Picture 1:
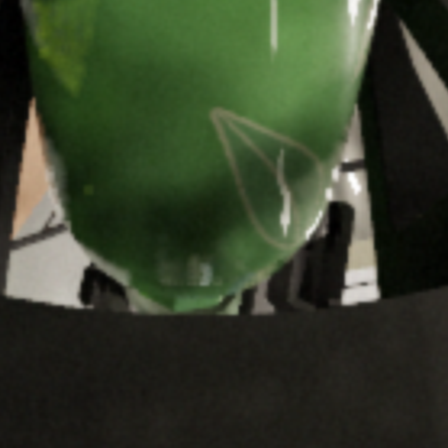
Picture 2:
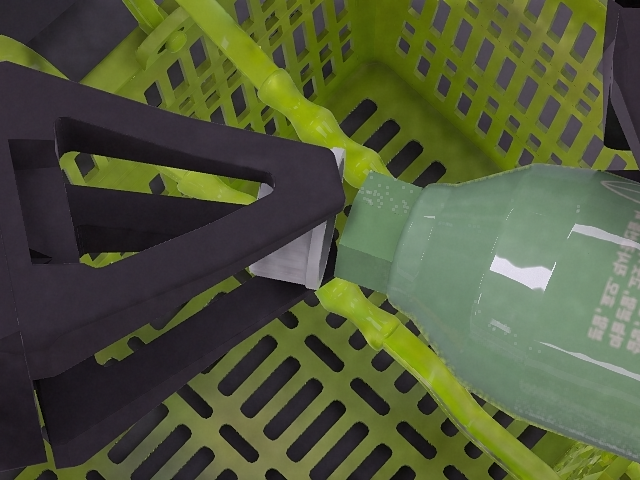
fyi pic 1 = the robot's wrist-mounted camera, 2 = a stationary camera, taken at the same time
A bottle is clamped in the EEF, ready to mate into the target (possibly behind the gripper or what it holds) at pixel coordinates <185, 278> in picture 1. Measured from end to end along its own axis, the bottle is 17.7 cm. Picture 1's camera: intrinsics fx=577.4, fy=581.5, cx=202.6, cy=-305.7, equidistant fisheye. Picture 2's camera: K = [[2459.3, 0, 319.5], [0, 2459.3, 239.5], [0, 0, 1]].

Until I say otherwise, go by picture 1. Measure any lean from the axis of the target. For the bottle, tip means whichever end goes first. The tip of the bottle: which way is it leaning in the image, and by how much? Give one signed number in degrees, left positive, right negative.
7°

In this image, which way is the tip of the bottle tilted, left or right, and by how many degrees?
Left, 7 degrees

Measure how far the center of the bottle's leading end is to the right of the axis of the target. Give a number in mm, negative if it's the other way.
0

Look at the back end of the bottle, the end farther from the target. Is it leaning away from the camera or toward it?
Away

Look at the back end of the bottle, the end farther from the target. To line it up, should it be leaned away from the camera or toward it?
Toward it
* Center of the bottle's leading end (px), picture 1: (184, 271)
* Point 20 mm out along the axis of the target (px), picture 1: (179, 254)
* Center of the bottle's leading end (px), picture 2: (355, 224)
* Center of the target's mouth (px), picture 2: (330, 219)
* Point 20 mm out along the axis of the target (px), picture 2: (418, 236)
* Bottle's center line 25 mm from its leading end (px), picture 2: (460, 260)
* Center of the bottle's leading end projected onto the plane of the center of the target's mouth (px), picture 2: (330, 219)
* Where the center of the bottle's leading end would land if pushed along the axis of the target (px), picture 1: (186, 278)
